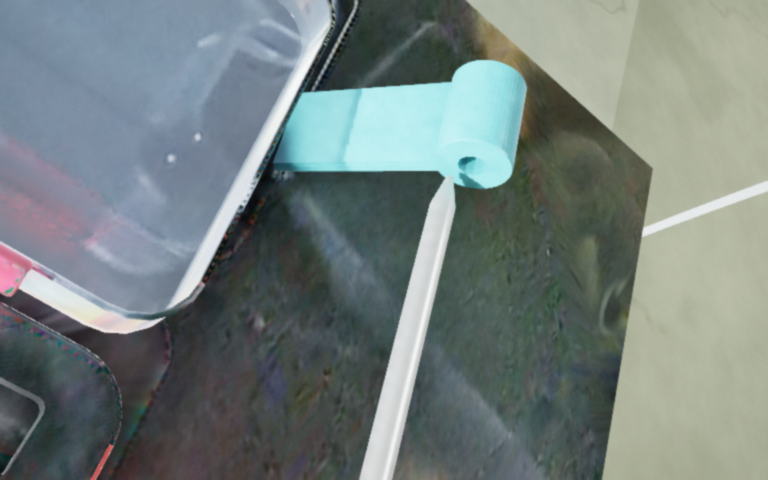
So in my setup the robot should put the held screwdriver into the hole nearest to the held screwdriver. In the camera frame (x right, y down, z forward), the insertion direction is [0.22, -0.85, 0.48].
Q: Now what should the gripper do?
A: Swing the held screwdriver's back end 3 degrees away from the camera, pivoting on its leading end. Shift the held screwdriver 4.4 mm right and 1.5 mm toward the camera. Then slide it straight in.
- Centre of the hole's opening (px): (472, 165)
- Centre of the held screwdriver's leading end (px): (449, 177)
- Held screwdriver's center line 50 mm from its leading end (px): (396, 384)
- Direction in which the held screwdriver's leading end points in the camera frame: [0.24, -0.81, 0.53]
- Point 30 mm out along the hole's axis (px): (448, 285)
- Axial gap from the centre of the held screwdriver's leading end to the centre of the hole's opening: 3.2 mm
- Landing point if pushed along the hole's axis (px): (452, 165)
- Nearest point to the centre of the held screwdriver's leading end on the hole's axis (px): (470, 177)
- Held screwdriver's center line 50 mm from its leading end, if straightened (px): (403, 391)
